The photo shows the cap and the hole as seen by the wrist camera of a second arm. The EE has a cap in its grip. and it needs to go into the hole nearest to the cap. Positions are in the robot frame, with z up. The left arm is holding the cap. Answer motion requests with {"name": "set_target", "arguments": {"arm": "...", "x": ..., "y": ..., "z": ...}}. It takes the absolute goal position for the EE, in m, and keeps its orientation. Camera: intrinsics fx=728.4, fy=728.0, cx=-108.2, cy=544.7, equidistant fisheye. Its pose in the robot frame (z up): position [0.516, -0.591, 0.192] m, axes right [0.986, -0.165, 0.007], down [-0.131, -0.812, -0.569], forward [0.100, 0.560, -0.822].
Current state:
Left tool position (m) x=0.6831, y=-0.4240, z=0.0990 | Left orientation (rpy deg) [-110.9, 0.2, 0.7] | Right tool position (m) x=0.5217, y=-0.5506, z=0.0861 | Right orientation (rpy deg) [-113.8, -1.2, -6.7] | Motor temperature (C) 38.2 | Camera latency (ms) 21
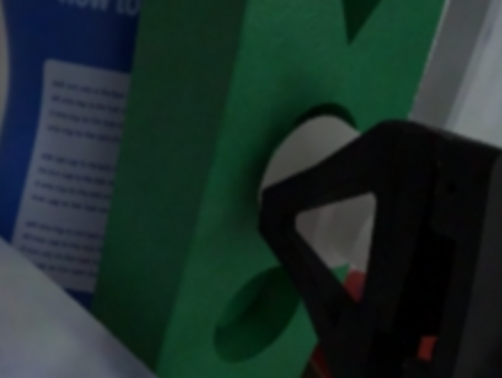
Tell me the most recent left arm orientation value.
[-110.9, 0.2, 0.7]
